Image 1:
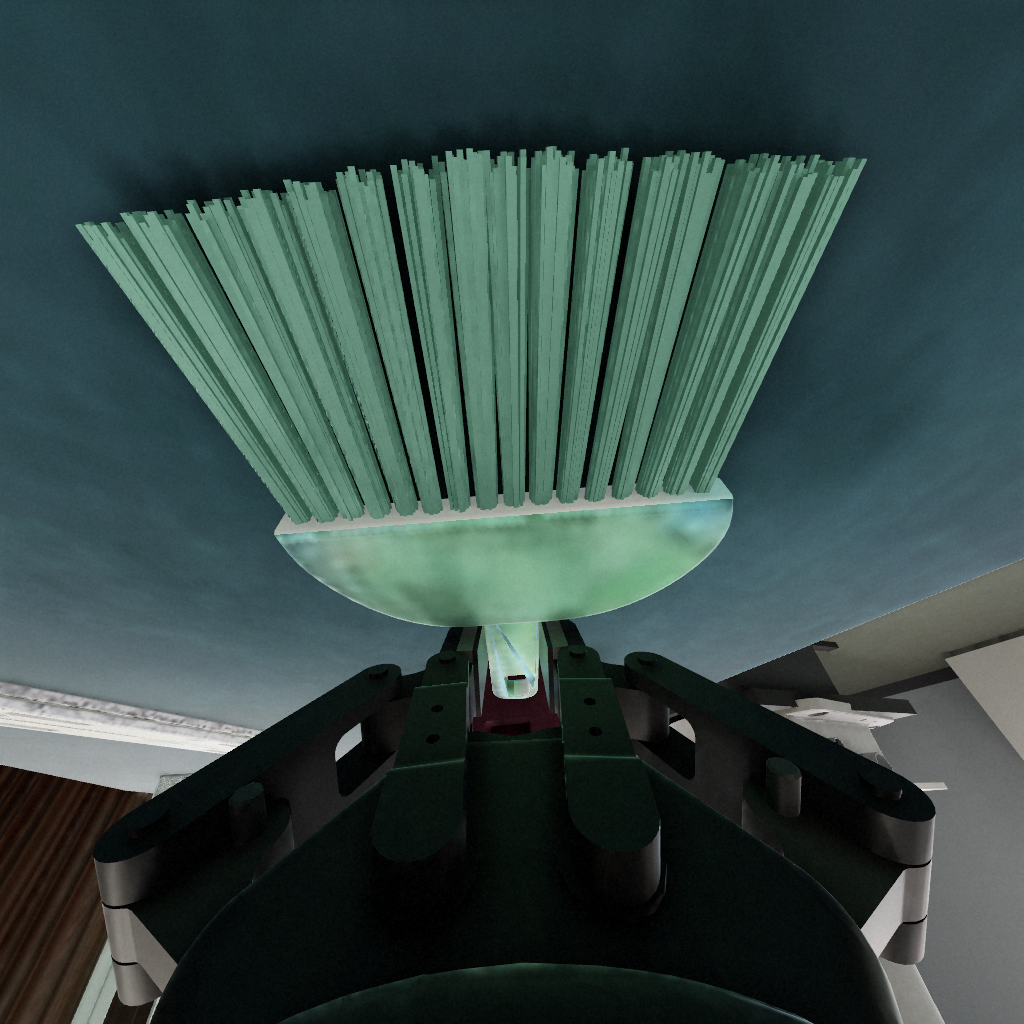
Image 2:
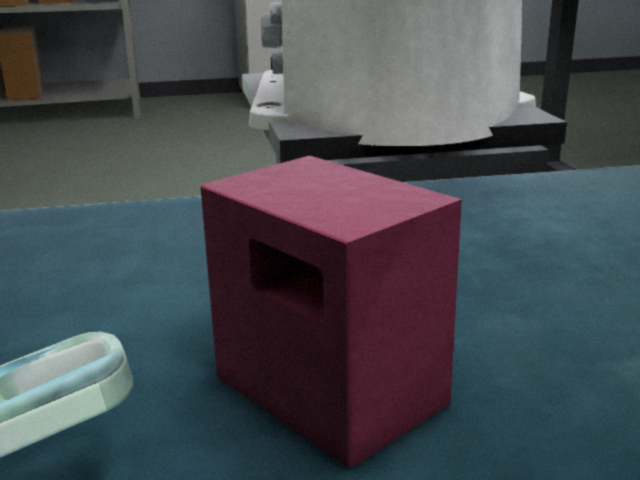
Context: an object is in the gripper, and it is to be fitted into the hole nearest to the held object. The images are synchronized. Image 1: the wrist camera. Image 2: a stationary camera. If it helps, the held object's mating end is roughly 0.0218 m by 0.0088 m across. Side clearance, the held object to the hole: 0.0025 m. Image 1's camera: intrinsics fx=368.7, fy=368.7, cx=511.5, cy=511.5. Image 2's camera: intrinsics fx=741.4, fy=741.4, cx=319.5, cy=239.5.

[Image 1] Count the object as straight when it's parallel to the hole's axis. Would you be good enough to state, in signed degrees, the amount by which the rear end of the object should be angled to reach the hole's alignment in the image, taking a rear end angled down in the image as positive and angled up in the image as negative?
+8°
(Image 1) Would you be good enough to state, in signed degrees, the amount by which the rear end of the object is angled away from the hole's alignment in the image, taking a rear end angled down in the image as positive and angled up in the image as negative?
-8°
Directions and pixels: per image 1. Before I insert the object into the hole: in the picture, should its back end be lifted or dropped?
Dropped
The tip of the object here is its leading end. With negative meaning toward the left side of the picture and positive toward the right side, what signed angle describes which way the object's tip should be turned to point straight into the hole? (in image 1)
+11°
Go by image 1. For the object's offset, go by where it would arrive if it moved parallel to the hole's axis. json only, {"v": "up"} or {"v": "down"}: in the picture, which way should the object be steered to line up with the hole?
{"v": "down"}
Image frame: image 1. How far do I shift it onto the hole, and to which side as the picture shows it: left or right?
13 mm to the left
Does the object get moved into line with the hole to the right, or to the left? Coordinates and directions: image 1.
left
